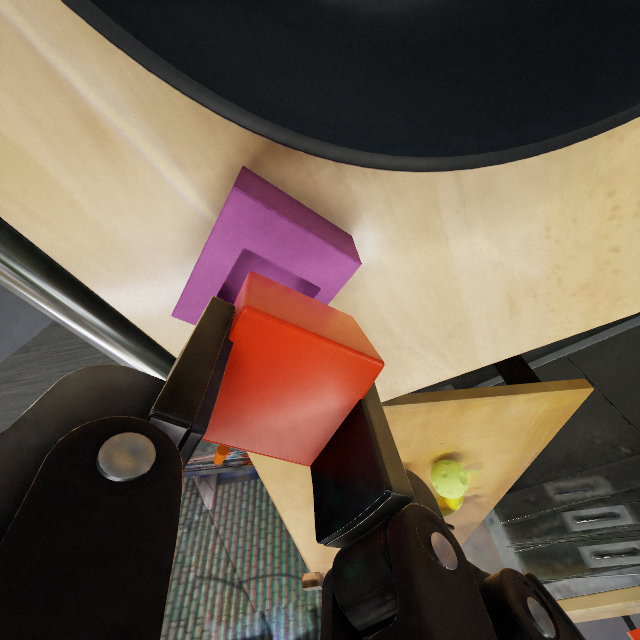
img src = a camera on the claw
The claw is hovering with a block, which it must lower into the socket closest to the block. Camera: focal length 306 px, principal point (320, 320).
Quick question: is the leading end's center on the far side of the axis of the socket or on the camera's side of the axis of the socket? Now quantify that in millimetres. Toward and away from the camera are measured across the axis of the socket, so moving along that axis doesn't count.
Camera's side, 11.8 mm
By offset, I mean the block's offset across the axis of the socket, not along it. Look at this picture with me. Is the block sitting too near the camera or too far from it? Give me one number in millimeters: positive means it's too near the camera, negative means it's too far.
+11.8 mm
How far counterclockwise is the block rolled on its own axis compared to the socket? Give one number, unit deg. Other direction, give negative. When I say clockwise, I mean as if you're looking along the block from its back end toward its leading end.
+4
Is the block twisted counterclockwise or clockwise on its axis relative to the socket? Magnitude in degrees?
Counterclockwise, 4°
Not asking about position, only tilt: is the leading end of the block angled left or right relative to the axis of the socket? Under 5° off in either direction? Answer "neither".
neither
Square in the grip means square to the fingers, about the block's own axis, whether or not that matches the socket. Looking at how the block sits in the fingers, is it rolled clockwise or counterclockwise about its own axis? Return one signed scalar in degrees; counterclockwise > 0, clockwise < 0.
+5
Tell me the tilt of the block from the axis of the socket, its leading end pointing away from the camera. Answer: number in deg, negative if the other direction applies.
+17
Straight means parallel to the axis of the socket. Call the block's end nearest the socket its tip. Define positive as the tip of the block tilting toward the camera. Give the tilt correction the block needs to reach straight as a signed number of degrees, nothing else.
17
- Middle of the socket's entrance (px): (264, 300)
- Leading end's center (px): (279, 342)
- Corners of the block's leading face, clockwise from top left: (249, 268), (354, 316), (303, 401), (203, 368)
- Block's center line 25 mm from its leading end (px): (285, 395)
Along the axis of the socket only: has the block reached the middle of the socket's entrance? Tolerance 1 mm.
No
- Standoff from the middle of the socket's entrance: 36.4 mm
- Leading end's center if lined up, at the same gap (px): (256, 368)
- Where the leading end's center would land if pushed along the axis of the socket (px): (282, 276)
